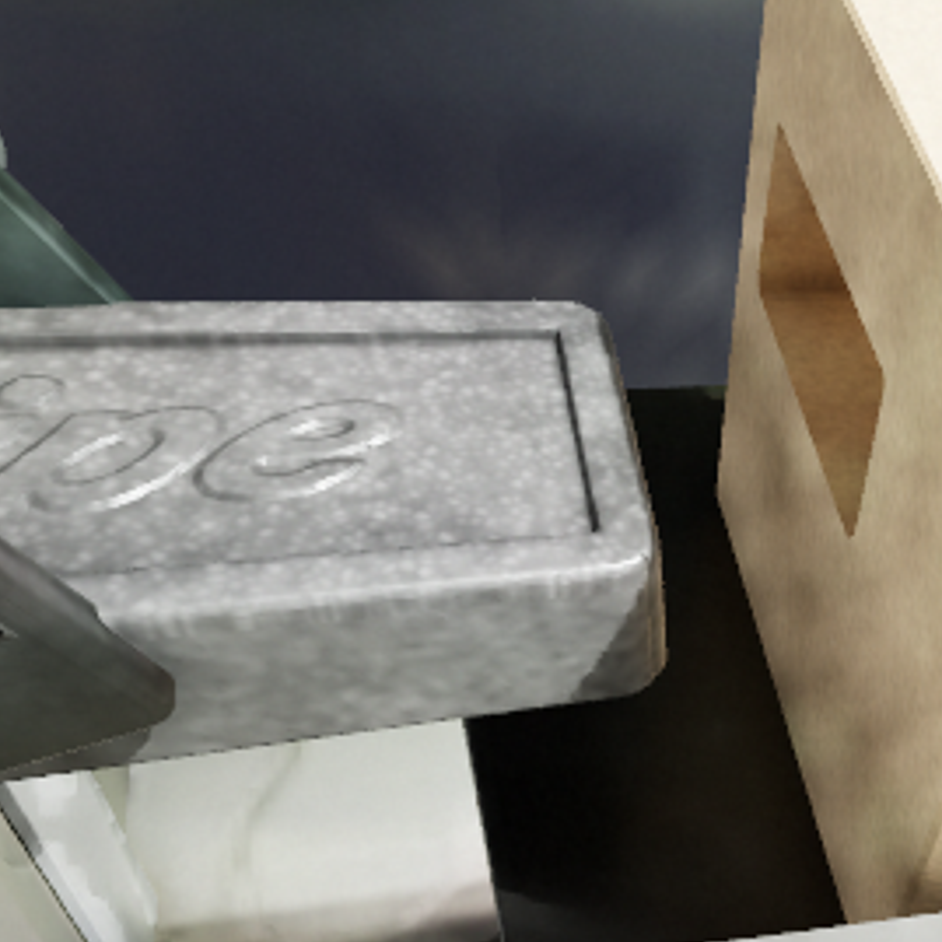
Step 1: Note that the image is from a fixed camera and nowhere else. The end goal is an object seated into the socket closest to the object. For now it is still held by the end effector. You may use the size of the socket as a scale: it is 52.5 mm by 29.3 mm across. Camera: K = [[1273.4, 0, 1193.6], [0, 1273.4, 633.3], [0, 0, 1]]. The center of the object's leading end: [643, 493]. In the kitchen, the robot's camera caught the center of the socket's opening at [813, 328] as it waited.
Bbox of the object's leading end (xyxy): [615, 307, 673, 680]
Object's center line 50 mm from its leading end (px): [203, 524]
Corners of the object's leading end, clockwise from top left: [615, 307], [673, 553], [671, 680], [619, 446]
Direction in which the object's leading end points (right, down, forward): [0.87, -0.13, 0.47]
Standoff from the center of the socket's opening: 20.7 mm
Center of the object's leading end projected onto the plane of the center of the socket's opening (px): [791, 482]
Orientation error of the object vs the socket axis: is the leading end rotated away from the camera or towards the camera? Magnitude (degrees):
Towards, 2°
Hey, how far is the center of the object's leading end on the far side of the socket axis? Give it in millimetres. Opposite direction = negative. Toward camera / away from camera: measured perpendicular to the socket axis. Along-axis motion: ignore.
19.3
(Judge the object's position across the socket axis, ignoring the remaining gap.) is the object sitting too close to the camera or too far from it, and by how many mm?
too far from the camera, 19.3 mm
